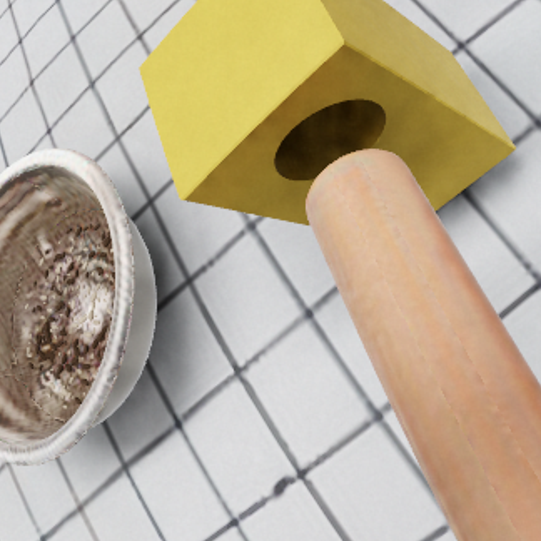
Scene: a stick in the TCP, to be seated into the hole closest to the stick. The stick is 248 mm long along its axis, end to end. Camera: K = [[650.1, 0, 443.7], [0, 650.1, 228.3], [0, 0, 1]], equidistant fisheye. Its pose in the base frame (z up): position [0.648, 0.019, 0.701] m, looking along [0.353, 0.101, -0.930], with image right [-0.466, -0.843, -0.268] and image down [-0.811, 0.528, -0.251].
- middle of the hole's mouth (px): (330, 142)
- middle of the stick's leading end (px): (353, 186)
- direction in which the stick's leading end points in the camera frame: [-0.42, -0.70, 0.58]
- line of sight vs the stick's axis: 47°
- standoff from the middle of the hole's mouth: 18.2 mm
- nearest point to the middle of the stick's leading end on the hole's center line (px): (359, 196)
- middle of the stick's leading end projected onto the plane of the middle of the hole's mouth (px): (324, 130)
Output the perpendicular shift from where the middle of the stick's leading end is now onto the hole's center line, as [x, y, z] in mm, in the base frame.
[0.0, 1.2, -6.3]
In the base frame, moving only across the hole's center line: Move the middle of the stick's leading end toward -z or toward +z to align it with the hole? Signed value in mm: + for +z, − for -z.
-6.3
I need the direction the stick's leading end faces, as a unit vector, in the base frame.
[0.97, 0.05, -0.25]
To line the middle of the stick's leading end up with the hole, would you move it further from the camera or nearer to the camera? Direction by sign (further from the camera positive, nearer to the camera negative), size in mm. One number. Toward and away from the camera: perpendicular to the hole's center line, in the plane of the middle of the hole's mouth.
6.4
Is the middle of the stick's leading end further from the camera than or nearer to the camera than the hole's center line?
nearer
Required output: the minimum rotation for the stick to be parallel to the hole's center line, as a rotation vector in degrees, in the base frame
[0, -15, -3]
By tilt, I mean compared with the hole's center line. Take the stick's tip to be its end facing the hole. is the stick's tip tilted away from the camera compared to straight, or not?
yes
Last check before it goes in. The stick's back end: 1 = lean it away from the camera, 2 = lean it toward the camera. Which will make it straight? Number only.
1
